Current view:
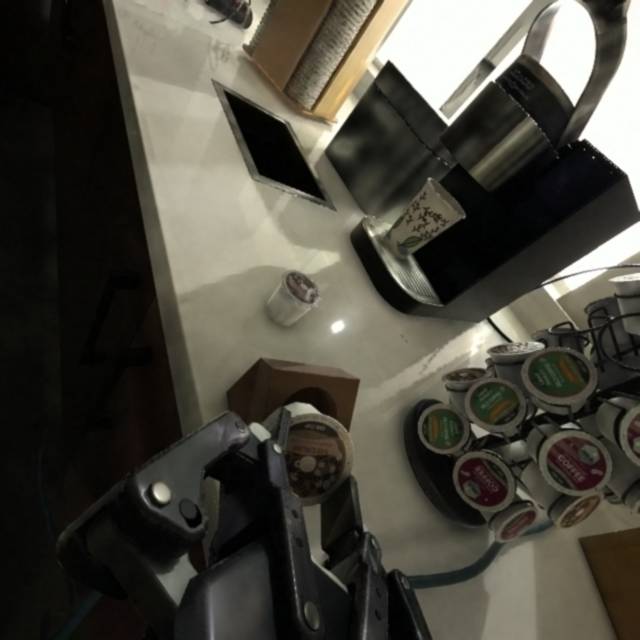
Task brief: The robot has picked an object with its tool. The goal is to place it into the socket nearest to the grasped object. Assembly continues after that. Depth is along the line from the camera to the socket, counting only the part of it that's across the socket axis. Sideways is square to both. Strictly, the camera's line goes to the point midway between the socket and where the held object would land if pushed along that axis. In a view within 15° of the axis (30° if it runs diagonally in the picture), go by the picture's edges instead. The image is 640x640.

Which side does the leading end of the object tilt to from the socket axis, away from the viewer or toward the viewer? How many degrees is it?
11 degrees away
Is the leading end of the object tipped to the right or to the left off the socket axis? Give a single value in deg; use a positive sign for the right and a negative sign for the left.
7
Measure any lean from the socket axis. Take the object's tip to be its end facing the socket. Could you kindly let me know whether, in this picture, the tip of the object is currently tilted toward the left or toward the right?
The tip is tilted toward the right.
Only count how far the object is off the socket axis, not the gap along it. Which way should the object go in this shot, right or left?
It should go right.
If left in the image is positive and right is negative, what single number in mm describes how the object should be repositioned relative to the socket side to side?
-10 mm
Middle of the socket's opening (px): (308, 418)
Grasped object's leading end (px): (297, 429)
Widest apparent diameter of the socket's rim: 66 px
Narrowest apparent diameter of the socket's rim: 55 px
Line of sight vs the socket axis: 31 degrees
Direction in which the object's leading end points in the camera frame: [-0.20, -0.05, 0.98]
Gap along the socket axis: 5 mm
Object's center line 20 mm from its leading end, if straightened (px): (308, 442)
